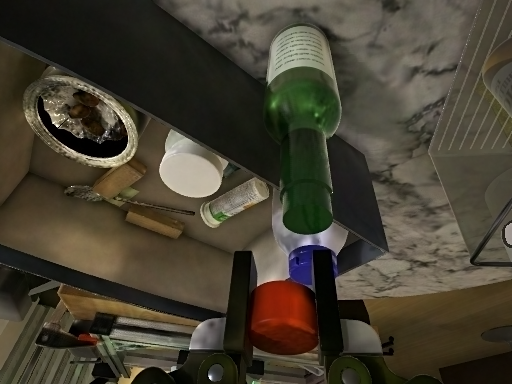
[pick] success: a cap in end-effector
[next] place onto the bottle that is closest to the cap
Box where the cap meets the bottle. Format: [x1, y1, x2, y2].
[150, 174, 360, 384]
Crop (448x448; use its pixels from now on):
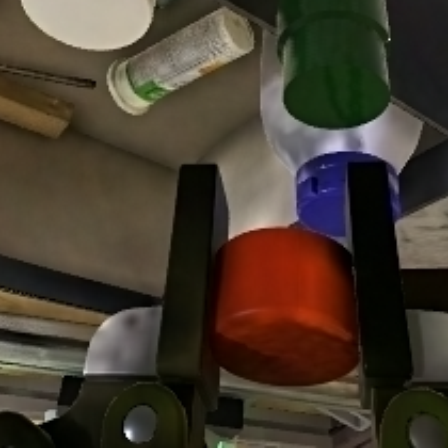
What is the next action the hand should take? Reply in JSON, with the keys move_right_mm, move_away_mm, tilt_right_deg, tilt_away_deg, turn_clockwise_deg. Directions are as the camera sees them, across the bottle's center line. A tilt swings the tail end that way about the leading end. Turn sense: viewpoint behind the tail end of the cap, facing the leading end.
{"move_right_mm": 10.5, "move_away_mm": -1.5, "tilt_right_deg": 0, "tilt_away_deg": 8, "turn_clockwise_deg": 0}
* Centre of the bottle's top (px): [335, 99]
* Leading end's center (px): [284, 268]
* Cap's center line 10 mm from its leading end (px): [284, 323]
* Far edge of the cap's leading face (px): [287, 306]
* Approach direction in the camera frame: [0.07, -0.74, 0.67]
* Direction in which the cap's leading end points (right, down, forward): [0.08, -0.64, 0.77]
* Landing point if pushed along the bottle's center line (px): [286, 103]
